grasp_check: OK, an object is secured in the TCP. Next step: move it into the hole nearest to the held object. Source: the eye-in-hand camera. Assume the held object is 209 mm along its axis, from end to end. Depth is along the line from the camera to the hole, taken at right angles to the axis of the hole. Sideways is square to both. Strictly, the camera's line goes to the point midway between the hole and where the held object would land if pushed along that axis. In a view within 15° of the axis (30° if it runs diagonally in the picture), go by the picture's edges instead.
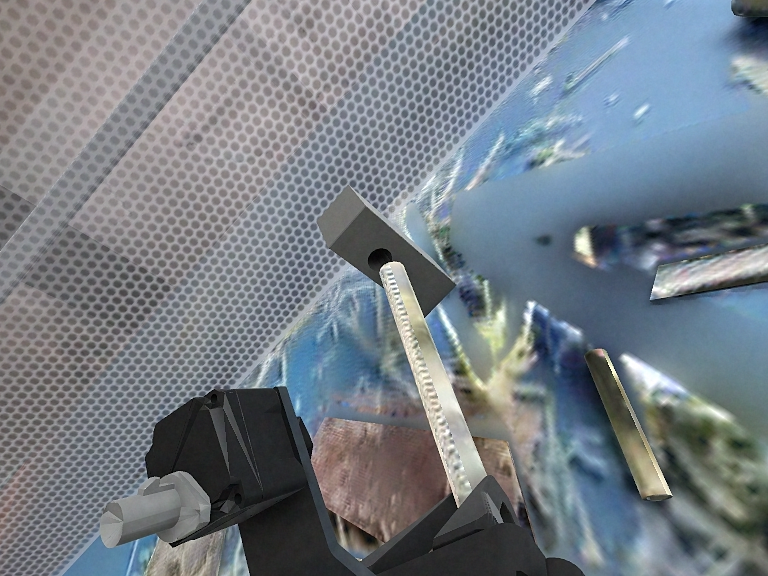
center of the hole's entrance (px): (380, 259)
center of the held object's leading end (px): (391, 270)
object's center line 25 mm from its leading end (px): (401, 296)
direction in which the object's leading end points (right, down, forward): [-0.24, -0.72, 0.65]
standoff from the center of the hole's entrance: 23 mm
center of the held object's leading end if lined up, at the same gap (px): (389, 274)
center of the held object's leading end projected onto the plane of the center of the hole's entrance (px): (382, 256)
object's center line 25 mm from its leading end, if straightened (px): (403, 287)
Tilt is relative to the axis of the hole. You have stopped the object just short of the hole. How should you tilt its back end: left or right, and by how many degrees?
Right, 11°
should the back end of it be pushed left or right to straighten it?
right
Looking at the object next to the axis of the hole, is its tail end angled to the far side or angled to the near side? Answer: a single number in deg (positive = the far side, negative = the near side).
13
